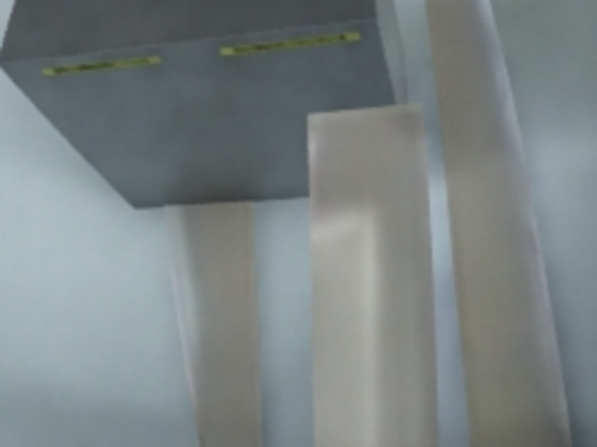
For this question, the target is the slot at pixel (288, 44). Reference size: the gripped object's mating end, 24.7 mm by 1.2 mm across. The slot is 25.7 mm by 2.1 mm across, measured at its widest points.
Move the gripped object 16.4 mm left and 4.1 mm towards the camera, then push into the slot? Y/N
No. Tilt the gripped object's back end 6.5° towards the camera, pivoting on its leading end. Twist it 5.4° counterclockwise, as seen from its back end. Then make that move, and guide it straight in.
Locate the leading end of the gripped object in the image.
(365, 107)
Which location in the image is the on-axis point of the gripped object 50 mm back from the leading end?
(377, 340)
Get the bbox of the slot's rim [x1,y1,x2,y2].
[231, 34, 346, 53]
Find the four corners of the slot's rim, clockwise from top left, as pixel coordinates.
(231, 48), (345, 34), (346, 40), (234, 53)
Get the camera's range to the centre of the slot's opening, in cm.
16.8 cm
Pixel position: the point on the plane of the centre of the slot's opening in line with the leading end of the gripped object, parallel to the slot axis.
(362, 53)
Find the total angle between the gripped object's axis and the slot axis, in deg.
6.5°
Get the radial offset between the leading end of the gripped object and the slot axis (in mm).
16.9 mm
